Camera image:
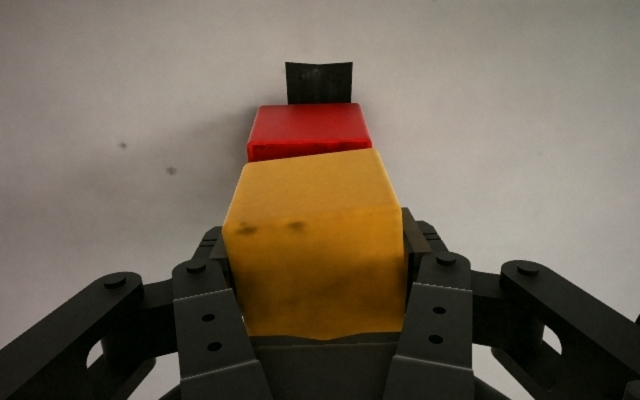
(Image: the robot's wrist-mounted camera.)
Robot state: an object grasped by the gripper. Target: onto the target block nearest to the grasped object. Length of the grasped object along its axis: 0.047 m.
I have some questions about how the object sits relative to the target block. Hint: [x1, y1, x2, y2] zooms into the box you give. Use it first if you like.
[200, 120, 460, 380]
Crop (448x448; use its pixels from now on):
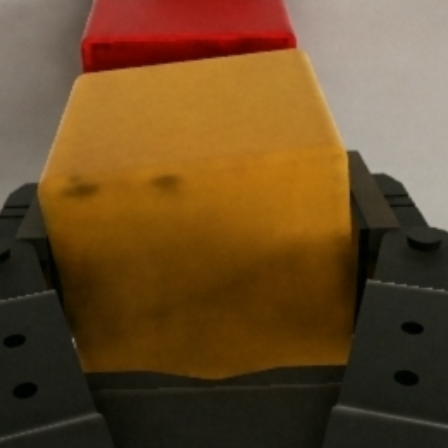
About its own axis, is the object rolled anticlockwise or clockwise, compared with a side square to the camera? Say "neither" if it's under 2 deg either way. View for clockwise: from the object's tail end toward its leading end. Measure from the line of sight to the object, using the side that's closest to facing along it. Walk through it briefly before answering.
Across its leading end, its midline runs from [96, 173] to [311, 148]
Square to the camera, that would run from [94, 164] to [311, 156]
So it's rolled about 5° anticlockwise
Final answer: anticlockwise
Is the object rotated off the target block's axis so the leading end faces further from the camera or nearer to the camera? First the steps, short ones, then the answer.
If it were straight, the object would be seen about 31° from end-on
It's seen about 28° from end-on
Its tail end leans 31 - 28 = 3° nearer to the camera, so its leading end points further from the camera
Final answer: further
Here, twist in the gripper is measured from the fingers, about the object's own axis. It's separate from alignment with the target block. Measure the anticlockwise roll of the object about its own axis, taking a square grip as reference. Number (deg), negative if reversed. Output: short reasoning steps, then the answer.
Across its leading end, its midline runs from [96, 173] to [311, 148]
Square in the fingers, that would run from [94, 163] to [311, 157]
So it's rolled about 6° anticlockwise
Final answer: 6
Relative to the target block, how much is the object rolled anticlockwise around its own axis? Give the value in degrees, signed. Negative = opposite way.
5
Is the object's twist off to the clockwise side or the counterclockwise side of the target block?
counterclockwise
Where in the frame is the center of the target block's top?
[191, 136]
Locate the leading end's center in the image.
[203, 160]
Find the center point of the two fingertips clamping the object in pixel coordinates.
[206, 207]
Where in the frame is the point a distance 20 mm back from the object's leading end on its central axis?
[205, 208]
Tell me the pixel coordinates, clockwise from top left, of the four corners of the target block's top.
[78, 42], [296, 36], [290, 217], [99, 223]
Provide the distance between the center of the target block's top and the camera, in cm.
17.6 cm
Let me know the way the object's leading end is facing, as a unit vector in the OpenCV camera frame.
[-0.02, -0.44, 0.90]
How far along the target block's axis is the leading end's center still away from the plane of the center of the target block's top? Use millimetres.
10.6 mm
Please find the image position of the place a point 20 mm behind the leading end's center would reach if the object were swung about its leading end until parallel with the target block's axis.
[205, 214]
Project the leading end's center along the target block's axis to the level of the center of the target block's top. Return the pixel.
[202, 136]
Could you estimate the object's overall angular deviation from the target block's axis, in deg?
4 deg
